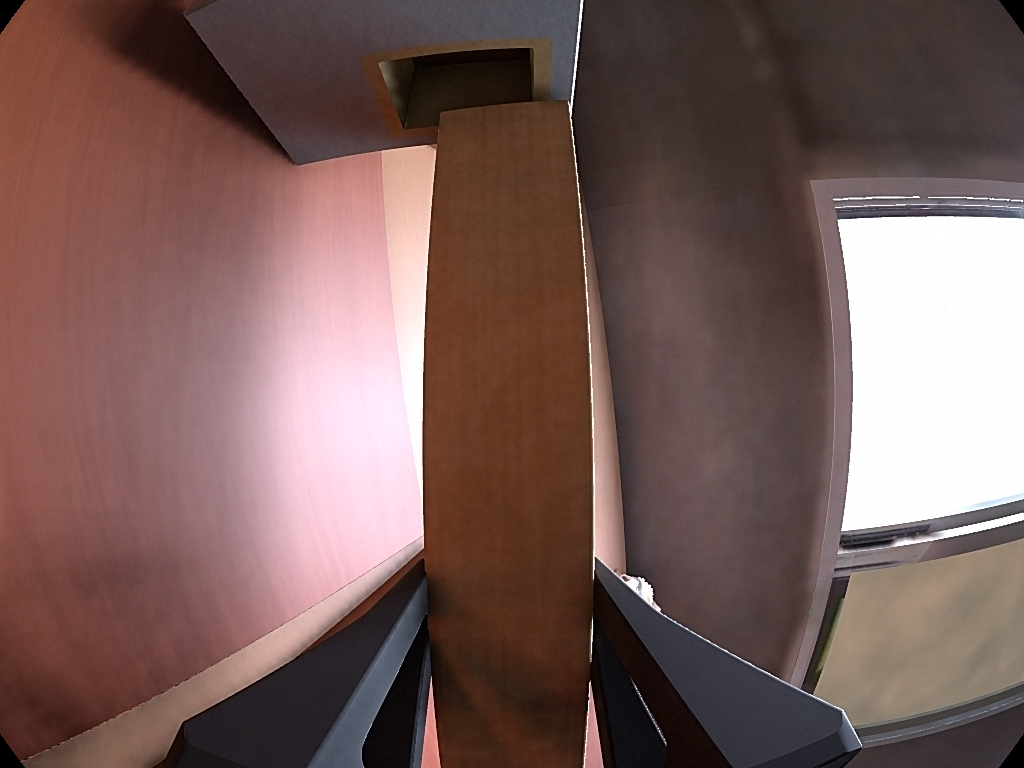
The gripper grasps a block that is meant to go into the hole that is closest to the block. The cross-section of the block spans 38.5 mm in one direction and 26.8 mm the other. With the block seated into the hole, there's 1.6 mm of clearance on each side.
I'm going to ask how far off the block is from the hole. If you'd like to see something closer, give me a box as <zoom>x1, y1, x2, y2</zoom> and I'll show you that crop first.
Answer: <zoom>200, 0, 820, 620</zoom>
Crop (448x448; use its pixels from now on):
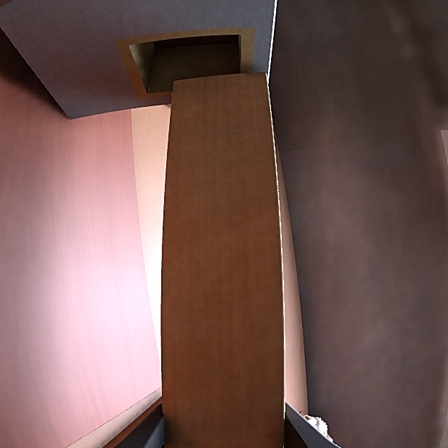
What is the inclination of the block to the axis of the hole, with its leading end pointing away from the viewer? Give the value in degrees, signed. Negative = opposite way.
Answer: 0
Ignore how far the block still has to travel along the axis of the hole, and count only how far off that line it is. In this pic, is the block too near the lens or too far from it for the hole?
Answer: Too far
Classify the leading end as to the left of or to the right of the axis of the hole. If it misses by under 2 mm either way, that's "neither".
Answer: right
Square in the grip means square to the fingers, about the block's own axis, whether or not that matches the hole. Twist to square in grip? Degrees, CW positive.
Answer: +8°
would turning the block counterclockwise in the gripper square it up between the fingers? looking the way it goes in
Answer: no
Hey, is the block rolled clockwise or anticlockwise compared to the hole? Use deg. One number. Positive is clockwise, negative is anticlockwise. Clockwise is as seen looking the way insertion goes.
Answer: -5
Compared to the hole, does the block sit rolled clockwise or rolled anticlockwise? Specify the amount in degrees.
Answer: 5° anticlockwise
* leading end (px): [223, 95]
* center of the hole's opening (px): [188, 65]
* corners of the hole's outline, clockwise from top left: [128, 45], [241, 34], [241, 87], [147, 93]
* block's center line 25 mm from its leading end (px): [223, 139]
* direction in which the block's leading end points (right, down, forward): [-0.01, -0.99, 0.15]
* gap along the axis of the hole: 1.3 mm
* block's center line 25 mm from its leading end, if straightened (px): [223, 139]
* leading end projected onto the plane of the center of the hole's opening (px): [223, 92]
